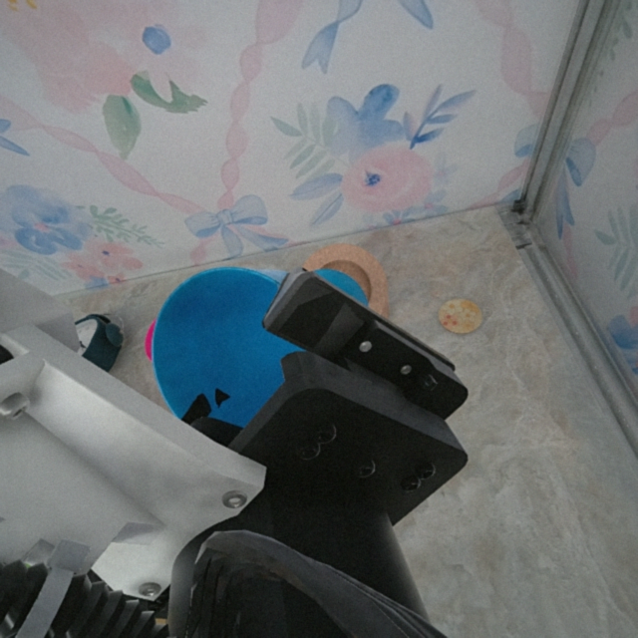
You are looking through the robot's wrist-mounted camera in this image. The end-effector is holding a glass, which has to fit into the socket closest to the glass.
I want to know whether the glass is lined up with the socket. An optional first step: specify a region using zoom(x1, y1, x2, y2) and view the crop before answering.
zoom(200, 190, 470, 460)
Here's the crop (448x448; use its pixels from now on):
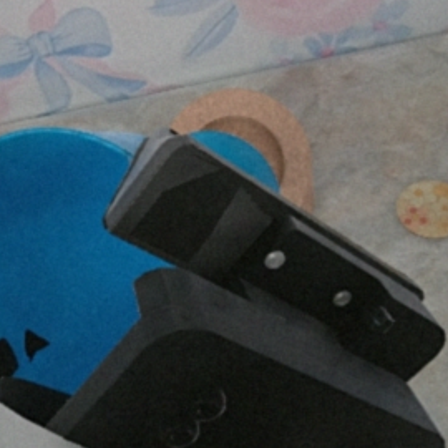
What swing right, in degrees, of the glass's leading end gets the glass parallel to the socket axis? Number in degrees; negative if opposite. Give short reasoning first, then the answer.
Leading end at [209, 203]
50 mm back along its center line: [181, 217]
If it were straight, that would be at [192, 211]
The difference has a component of 11.2 px left
At about 2.23 px/mm, that's 11.2 / 2.23 = 5.0 mm
Its back end leans asin(5.0 / 50) = 6° that way, so its leading end points right
So: -6
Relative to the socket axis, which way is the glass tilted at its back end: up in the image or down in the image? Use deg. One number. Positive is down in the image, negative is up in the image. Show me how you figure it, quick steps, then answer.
Leading end at [209, 203]
50 mm back along its center line: [181, 217]
If it were straight, that would be at [192, 211]
The difference has a component of 6.7 px down in the image
At about 2.26 px/mm, that's 6.7 / 2.26 = 3.0 mm
Its back end leans asin(3.0 / 50) = 3° that way, so its leading end points up in the image
So: 3
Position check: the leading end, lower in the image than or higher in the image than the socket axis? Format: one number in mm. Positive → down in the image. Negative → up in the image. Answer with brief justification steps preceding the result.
Leading end at [209, 203], socket at [233, 166]
Gap along the axis ≈ 162.3 mm
Pushed straight in, it lands at [239, 189]
Its miss has a component of 22.4 px down in the image
Scale that way ≈ 1.28 px/mm
Offset = 22.4 / 1.28 = 17.5 mm
So: 17.5
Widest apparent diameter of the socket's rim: 101 px
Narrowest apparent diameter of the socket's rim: 100 px
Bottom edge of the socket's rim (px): [233, 216]
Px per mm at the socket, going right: 1.3
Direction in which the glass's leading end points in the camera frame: [0.27, -0.14, 0.95]
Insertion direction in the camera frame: [0.17, -0.09, 0.98]
